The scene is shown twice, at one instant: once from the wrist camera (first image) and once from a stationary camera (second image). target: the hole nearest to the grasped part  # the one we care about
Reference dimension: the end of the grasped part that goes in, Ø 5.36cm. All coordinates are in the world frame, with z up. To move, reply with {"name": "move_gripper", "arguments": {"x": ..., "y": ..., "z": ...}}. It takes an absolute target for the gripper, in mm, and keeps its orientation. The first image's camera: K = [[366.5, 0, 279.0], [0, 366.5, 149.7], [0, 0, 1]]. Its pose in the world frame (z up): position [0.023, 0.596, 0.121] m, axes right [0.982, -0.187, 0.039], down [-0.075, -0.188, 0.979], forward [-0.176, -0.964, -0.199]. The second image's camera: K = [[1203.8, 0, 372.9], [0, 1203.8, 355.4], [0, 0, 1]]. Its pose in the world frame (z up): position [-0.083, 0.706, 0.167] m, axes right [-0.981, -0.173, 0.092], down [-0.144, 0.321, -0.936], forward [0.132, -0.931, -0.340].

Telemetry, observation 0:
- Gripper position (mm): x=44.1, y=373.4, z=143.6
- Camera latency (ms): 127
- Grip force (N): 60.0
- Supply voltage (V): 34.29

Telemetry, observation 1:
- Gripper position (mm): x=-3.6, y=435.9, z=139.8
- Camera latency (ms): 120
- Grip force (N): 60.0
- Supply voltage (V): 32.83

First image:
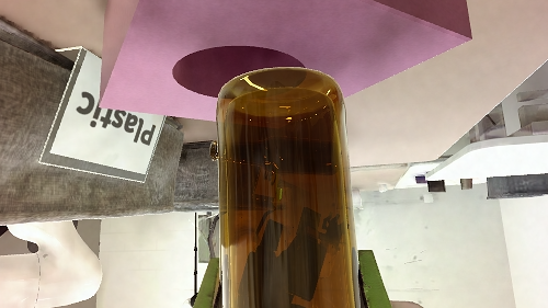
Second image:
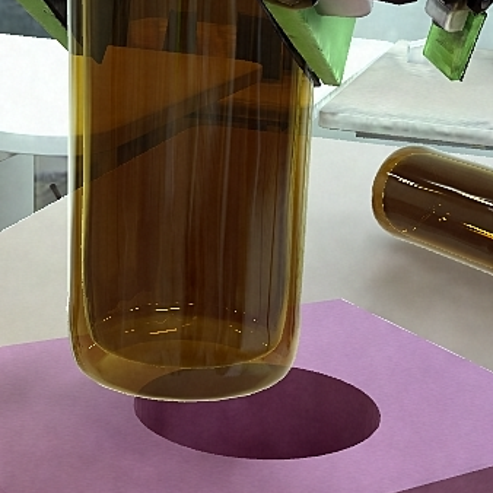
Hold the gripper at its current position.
{"name": "move_gripper", "arguments": {"x": -3.6, "y": 435.9, "z": 139.8}}
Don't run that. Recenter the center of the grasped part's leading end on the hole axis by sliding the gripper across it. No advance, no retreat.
{"name": "move_gripper", "arguments": {"x": -21.3, "y": 432.9, "z": 139.8}}
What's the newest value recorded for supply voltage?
32.83 V
